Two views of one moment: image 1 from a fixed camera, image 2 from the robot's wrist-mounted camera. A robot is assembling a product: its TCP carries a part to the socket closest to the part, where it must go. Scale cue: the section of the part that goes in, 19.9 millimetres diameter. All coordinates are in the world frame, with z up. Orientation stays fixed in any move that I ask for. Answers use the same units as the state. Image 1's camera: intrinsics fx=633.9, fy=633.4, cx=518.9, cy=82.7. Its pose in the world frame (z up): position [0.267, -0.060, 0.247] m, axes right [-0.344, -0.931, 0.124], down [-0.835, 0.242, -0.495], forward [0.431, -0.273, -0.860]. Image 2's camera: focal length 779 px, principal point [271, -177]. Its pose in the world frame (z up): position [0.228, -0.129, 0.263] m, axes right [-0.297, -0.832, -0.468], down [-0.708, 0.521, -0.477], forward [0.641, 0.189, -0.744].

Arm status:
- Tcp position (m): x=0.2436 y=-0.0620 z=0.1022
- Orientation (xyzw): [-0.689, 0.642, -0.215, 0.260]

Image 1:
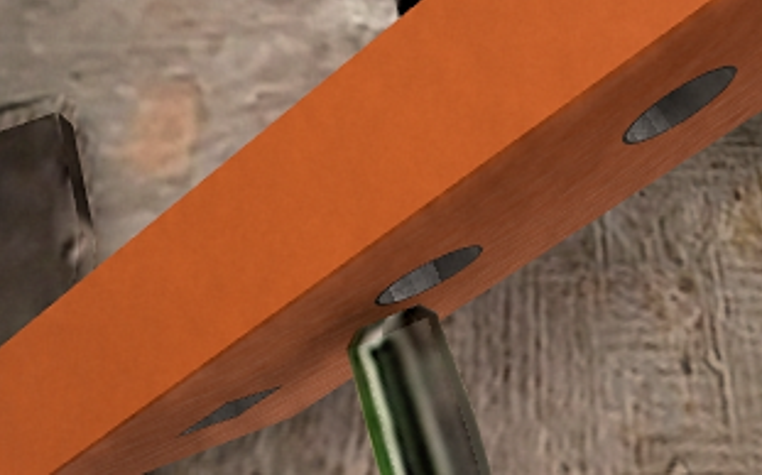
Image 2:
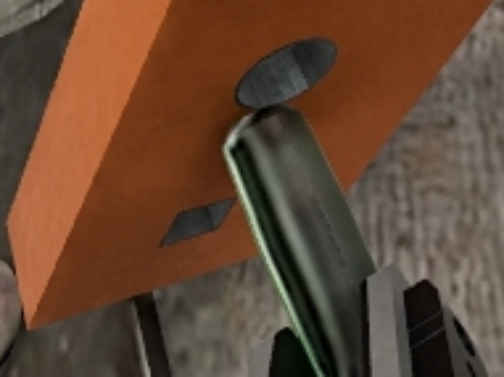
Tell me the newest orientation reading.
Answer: [-0.689, 0.642, -0.215, 0.260]
